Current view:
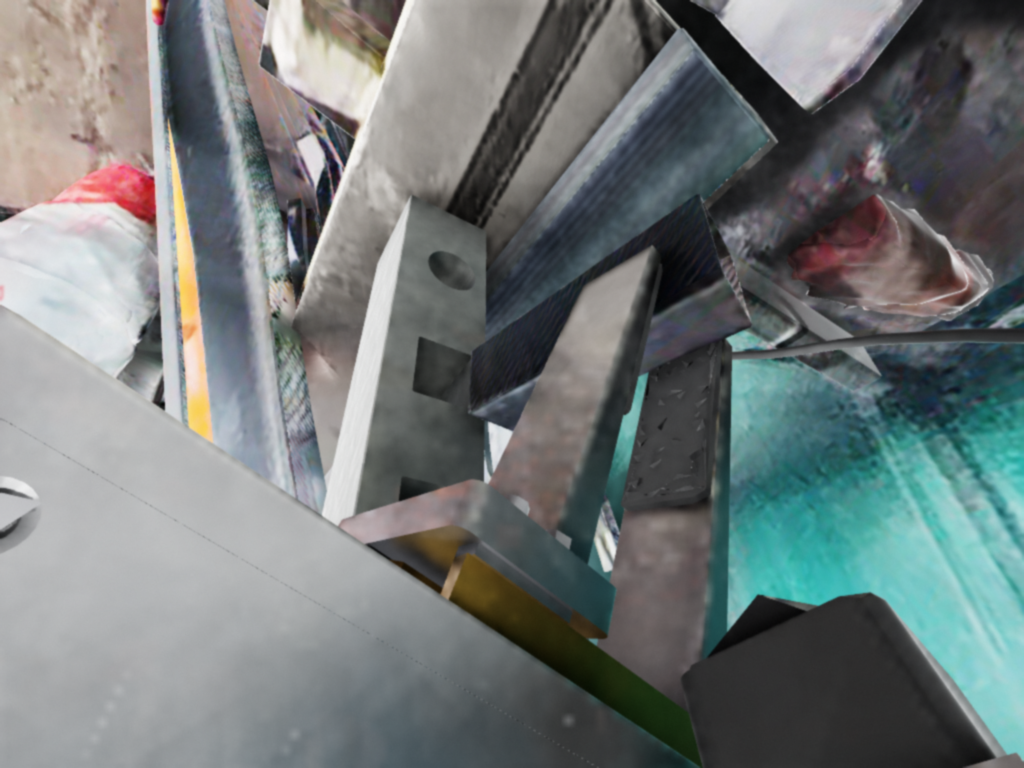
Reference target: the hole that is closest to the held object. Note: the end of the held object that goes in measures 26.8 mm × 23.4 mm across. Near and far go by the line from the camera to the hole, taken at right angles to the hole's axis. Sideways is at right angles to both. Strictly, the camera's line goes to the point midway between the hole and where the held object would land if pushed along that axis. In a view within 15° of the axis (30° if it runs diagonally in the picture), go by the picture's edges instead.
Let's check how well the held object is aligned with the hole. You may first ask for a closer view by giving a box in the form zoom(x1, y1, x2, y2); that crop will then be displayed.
zoom(370, 120, 790, 540)
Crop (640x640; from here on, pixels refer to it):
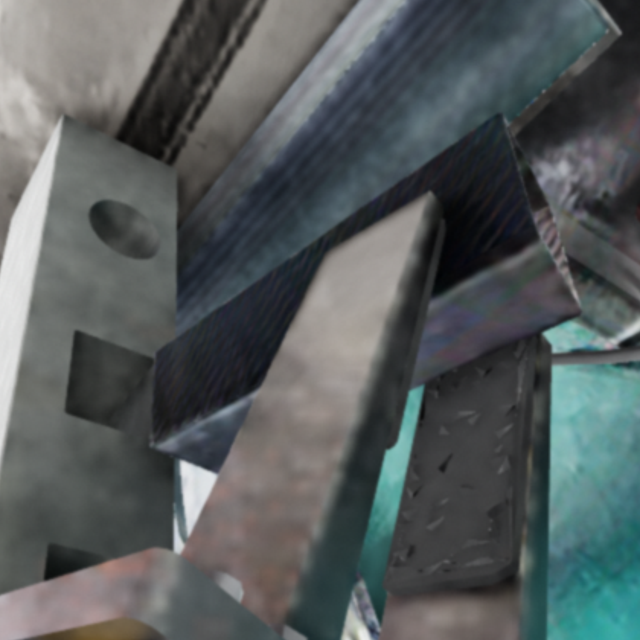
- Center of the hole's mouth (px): (114, 384)
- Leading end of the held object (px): (184, 413)
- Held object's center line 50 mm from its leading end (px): (347, 323)
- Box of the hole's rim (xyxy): [64, 329, 157, 441]
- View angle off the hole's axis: 44.8 degrees
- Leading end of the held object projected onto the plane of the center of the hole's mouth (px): (163, 437)

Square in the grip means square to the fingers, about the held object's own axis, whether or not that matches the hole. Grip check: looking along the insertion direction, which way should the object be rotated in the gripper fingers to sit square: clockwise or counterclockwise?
Clockwise

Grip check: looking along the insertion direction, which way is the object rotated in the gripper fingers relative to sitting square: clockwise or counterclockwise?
Counterclockwise

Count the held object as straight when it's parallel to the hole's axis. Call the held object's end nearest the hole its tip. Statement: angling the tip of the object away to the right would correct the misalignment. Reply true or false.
true

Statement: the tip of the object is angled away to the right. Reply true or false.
false

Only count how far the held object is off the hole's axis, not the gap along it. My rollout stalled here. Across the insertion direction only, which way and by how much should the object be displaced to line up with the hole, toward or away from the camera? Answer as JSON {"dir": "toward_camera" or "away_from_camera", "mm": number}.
{"dir": "away_from_camera", "mm": 3.4}

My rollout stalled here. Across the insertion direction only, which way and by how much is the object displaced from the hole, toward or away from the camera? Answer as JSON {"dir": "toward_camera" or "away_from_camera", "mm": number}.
{"dir": "toward_camera", "mm": 3.4}
